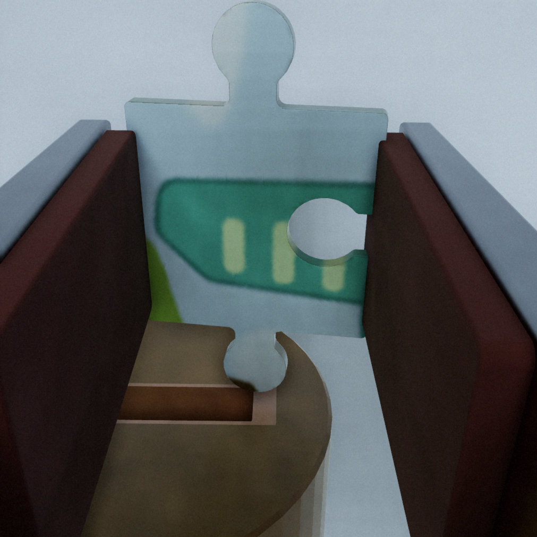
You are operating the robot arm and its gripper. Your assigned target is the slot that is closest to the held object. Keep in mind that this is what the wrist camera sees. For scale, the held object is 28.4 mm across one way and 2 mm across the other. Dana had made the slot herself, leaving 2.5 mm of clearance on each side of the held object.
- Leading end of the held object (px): x=255, y=387
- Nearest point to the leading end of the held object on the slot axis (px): x=130, y=388
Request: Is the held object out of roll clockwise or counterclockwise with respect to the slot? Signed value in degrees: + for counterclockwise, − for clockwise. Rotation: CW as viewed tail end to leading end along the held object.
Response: -7.0
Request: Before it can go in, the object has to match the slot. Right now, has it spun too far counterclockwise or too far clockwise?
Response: clockwise
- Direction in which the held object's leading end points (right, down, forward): [-0.01, 0.87, 0.49]
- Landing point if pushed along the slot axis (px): x=255, y=401
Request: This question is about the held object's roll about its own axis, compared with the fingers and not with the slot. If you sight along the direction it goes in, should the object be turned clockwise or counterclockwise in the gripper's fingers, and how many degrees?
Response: Counterclockwise, 7.8 degrees
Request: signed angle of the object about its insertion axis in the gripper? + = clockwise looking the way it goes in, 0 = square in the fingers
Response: +7.8°
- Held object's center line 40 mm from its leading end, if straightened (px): x=252, y=93
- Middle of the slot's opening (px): x=132, y=402
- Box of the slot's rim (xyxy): [2, 384, 254, 421]
